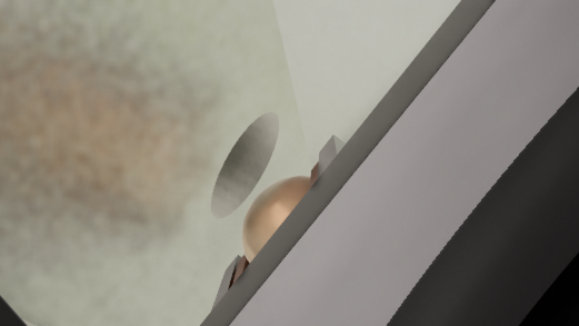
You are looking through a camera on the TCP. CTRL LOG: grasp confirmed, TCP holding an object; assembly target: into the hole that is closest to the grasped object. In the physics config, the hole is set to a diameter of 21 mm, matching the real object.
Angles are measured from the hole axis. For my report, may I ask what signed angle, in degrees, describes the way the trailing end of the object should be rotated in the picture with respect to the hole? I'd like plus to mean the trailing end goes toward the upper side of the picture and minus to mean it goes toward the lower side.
+13°
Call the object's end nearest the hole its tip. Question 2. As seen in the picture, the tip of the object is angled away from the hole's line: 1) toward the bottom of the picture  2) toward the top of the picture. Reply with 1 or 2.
2
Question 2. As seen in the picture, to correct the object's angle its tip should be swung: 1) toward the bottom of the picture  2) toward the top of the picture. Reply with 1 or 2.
1
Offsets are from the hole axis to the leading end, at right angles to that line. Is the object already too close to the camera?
Yes
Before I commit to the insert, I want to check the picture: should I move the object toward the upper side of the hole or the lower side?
Move it toward the upper side in the picture.
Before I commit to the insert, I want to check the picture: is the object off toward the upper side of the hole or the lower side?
It's off toward the lower side in the picture.
